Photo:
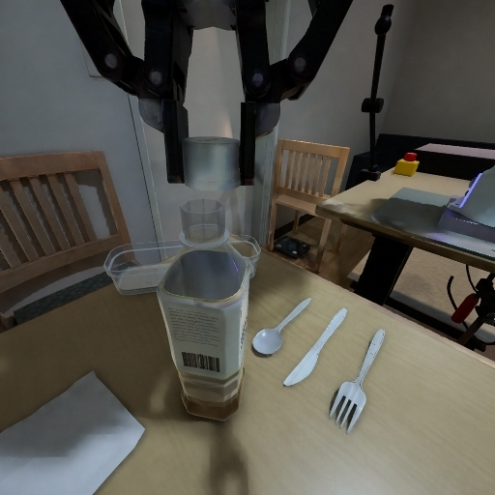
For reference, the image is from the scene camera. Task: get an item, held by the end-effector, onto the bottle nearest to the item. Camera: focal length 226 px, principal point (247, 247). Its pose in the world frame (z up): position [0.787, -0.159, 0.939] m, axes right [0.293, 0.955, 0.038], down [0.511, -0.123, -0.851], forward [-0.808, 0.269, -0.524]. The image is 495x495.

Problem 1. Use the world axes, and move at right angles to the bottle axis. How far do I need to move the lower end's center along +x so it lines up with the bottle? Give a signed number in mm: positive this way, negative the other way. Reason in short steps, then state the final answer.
Move right ≈ -7.1 mm, along [0.13, 0.99, 0.00]
Move farther from the camera ≈ 3.6 mm, along [-0.99, 0.13, 0.00]
x: -7.1 × 0.13 + 3.6 × -0.99 = -4.5 mm
Answer: -4.5

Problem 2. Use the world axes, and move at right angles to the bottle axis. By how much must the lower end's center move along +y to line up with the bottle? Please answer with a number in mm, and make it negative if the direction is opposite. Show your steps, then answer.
Move right ≈ -7.1 mm, along [0.13, 0.99, 0.00]
Move farther from the camera ≈ 3.6 mm, along [-0.99, 0.13, 0.00]
y: -7.1 × 0.99 + 3.6 × 0.13 = -6.6 mm
Answer: -6.6

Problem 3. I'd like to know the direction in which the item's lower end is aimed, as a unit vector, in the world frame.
[-0.01, 0.00, -1.00]

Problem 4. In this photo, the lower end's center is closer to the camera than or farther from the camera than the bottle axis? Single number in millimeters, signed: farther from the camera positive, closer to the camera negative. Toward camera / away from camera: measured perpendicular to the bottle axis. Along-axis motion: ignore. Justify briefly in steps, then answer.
Lower end at (213, 182), bottle at (202, 205)
Gap along the axis ≈ 15.0 mm
Pushed straight on, it lands at (214, 207)
Its miss has a component of 2.2 px closer to the camera
Scale that way ≈ 0.62 px/mm
Offset = 2.2 / 0.62 = 3.5 mm
Answer: -3.5

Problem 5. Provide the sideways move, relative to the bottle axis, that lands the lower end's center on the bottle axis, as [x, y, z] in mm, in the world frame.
[-4.5, -6.5, 0.0]
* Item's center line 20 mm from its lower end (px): (212, 143)
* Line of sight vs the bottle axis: 69°
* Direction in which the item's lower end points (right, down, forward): [-0.04, 0.85, 0.53]
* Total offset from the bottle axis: 8.0 mm
